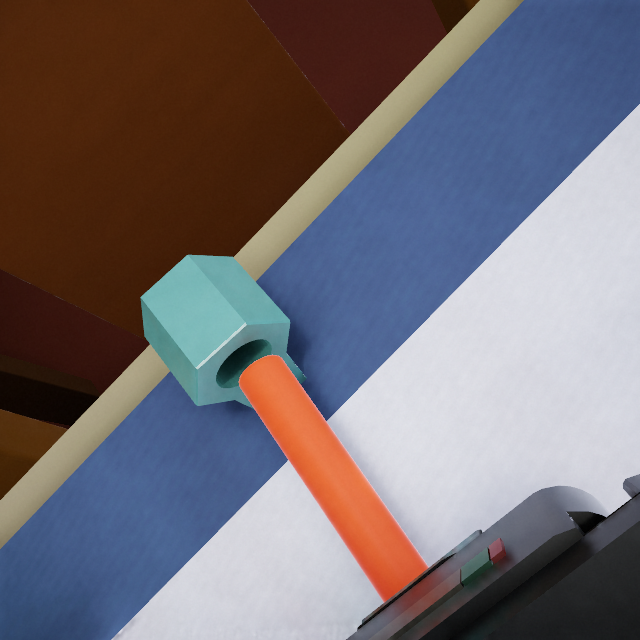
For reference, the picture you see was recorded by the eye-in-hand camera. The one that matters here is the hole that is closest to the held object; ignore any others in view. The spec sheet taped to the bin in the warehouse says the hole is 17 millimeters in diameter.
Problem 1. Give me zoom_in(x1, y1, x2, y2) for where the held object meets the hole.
zoom_in(140, 250, 410, 520)
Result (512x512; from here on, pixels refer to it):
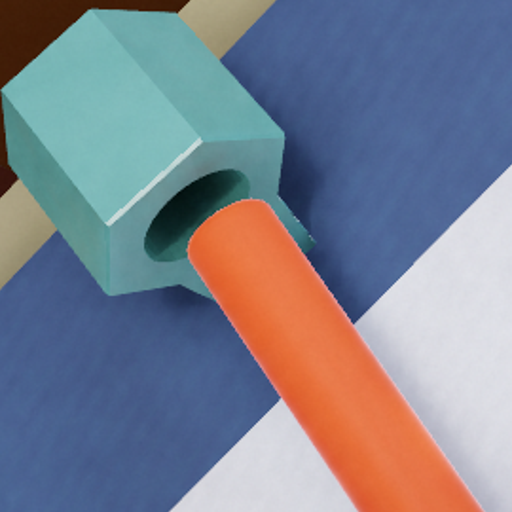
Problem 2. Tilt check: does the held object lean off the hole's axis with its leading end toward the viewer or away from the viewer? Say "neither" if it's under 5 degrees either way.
neither
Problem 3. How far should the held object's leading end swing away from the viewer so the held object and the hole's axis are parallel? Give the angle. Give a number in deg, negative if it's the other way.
3
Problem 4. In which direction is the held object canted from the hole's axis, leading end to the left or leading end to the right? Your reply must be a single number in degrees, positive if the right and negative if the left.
5
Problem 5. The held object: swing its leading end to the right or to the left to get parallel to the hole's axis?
Left
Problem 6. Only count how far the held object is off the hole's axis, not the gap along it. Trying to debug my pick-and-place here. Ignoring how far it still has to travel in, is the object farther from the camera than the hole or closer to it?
Closer
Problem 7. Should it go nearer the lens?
No
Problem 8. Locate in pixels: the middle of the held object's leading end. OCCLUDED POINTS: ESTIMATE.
(225, 227)
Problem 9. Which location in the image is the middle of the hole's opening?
(197, 216)
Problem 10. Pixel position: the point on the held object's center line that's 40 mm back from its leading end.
(399, 479)
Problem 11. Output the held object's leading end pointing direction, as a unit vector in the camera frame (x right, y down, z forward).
[-0.55, -0.72, 0.42]
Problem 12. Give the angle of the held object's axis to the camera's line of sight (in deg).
65 degrees
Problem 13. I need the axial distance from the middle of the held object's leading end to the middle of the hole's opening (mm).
6 mm
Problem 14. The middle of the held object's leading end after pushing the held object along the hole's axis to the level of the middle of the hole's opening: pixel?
(200, 197)
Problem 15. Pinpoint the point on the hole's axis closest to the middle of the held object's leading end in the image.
(222, 246)
